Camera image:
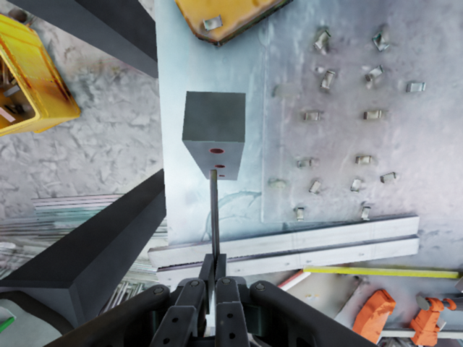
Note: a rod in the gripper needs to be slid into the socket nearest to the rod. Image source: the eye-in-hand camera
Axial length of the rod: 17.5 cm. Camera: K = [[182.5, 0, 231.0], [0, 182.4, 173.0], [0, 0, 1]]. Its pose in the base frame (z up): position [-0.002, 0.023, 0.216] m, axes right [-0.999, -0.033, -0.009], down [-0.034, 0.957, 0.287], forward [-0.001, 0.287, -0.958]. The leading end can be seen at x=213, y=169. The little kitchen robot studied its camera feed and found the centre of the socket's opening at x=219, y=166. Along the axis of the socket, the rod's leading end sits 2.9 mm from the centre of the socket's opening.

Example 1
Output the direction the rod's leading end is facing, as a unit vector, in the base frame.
[0.07, -0.96, -0.26]

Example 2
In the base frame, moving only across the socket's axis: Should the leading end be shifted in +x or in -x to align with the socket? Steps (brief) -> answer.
Move right ≈ 5.2 mm, along [-1.00, 0.04, -0.07]
Move away from the camera ≈ 0.5 mm, along [0.08, 0.49, -0.87]
x: 5.2 × -1.0 + 0.5 × 0.08 = -5.2 mm
Answer: -x

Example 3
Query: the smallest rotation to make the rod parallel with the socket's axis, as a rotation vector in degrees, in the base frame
[14, 2, -3]

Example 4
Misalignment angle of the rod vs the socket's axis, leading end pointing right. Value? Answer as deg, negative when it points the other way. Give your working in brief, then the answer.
Leading end at x=213, y=169
50 mm back along its center line: x=215, y=232
If it were straight, that would be at x=209, y=236
The difference has a component of 5.7 px right
At about 1.33 px/mm, that's 5.7 / 1.33 = 4.3 mm
Its rear end leans asin(4.3 / 50) = 5° that way, so its leading end points left
Answer: -5

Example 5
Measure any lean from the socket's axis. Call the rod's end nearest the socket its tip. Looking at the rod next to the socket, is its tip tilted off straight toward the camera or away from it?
Its tip is tilted off toward the camera.

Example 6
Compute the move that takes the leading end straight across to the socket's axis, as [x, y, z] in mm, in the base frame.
[-5.2, 0.4, -0.8]

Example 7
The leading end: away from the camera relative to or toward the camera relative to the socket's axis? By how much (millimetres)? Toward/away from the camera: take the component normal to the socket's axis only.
Hard to tell from this view: probably between 11.0 mm toward and 2.0 mm away. I'd look again from closer, or from another side.

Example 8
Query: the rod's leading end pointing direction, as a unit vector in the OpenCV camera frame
[-0.03, -1.00, -0.03]

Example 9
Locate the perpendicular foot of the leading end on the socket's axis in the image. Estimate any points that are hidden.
x=219, y=170

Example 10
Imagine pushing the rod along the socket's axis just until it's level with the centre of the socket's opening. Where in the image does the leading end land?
x=213, y=165
